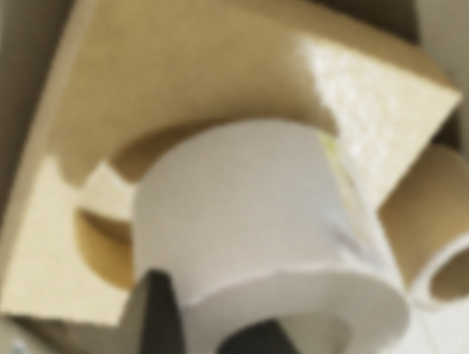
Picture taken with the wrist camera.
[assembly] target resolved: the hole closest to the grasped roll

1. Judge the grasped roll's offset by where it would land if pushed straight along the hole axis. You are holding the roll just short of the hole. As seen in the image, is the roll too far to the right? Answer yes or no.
Yes

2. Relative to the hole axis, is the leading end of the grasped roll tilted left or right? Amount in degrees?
6 degrees right

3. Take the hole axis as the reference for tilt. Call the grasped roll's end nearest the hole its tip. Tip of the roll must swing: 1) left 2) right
1

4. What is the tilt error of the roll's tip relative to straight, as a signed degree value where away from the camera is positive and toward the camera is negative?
-2°

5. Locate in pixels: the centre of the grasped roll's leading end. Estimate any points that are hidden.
[248, 209]

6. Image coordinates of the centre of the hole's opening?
[195, 219]

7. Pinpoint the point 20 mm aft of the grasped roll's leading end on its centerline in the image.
[262, 272]

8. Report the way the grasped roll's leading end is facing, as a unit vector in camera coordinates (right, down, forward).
[-0.19, -0.74, 0.65]

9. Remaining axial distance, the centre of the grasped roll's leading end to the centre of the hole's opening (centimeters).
0.3 cm

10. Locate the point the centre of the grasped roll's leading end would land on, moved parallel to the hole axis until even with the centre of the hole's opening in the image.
[244, 201]

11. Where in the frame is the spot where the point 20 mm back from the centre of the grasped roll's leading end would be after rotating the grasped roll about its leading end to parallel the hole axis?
[270, 267]
